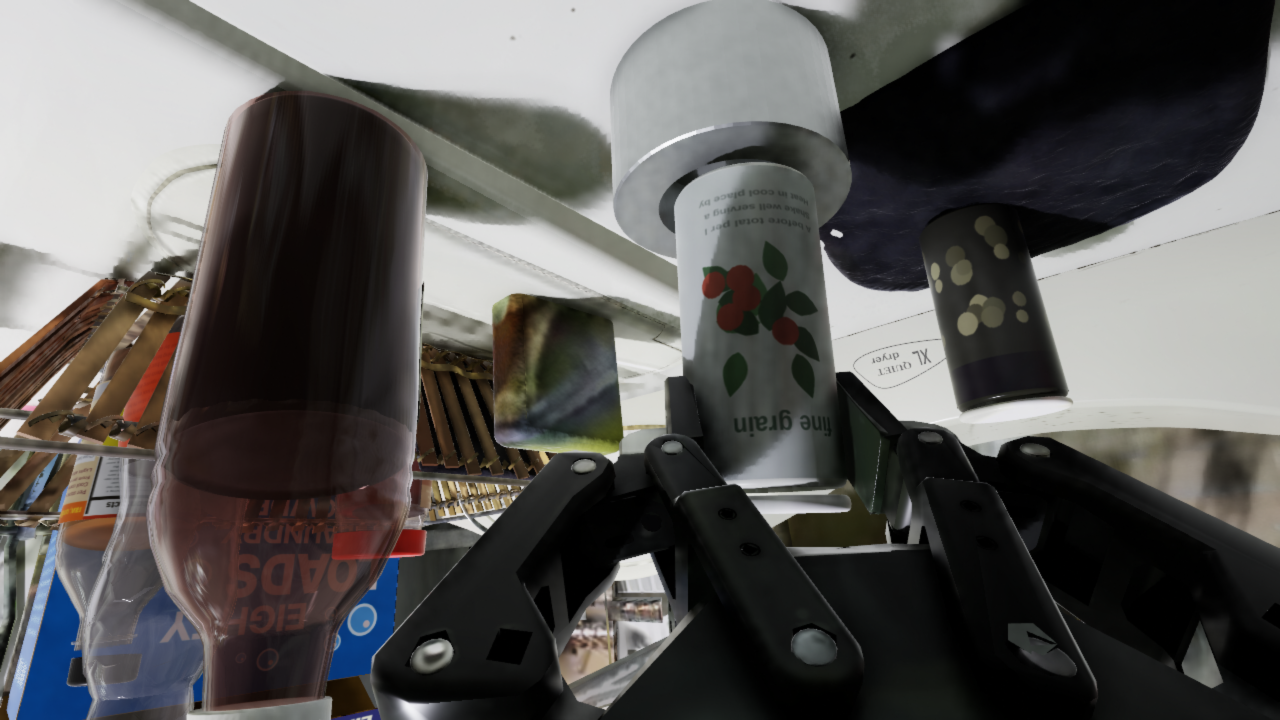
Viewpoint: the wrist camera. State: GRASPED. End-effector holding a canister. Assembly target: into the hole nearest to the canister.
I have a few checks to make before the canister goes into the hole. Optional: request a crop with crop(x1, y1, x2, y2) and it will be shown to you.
crop(460, 0, 1080, 620)
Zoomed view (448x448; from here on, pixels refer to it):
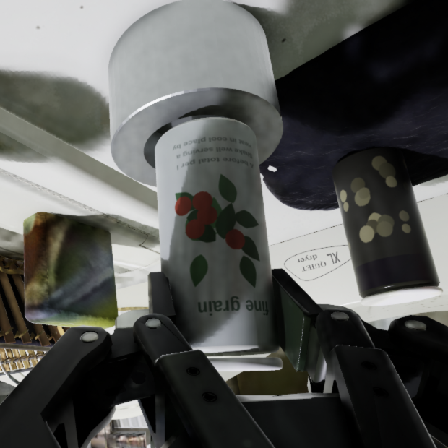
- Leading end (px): (204, 142)
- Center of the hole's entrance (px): (195, 148)
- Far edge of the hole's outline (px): (198, 174)
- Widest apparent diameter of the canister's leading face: 99 px
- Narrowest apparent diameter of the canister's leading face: 48 px
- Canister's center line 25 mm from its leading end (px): (208, 198)
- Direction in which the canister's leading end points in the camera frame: [-0.02, -0.97, 0.24]
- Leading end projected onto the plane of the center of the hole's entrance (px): (203, 135)
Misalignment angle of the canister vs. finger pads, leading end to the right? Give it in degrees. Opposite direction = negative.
1
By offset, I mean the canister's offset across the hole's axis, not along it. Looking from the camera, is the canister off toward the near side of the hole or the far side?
Near side
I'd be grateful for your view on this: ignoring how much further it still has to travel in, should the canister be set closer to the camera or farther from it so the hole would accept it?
farther
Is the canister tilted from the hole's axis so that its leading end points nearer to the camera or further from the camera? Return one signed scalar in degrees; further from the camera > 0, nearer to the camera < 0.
-5
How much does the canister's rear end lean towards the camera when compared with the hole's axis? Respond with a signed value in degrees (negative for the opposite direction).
-5
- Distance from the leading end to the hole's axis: 10 mm
